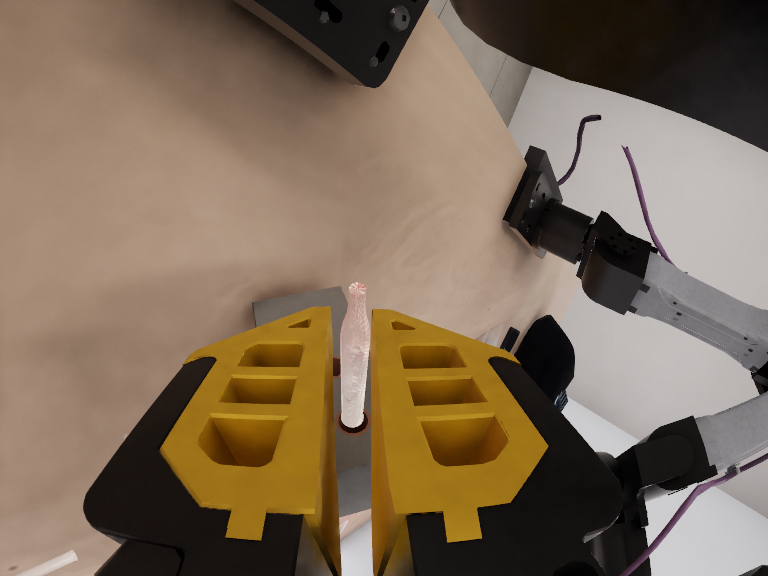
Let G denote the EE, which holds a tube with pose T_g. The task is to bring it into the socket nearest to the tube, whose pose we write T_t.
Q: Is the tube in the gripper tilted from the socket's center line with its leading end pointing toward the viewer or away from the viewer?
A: Away
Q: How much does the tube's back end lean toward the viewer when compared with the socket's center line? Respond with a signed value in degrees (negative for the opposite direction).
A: 9
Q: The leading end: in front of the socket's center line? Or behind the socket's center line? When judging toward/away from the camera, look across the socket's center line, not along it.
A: In front
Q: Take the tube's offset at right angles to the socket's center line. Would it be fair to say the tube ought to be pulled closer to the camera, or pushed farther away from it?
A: pushed
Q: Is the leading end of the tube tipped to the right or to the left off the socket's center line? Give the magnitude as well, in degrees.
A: 1° left
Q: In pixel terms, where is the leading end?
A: (352, 417)
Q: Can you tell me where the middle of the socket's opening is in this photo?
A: (353, 420)
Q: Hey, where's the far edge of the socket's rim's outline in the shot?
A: (352, 408)
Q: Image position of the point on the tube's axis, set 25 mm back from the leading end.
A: (353, 381)
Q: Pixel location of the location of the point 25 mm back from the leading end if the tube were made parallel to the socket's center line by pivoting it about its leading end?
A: (351, 369)
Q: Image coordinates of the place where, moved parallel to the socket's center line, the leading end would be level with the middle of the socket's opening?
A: (352, 438)
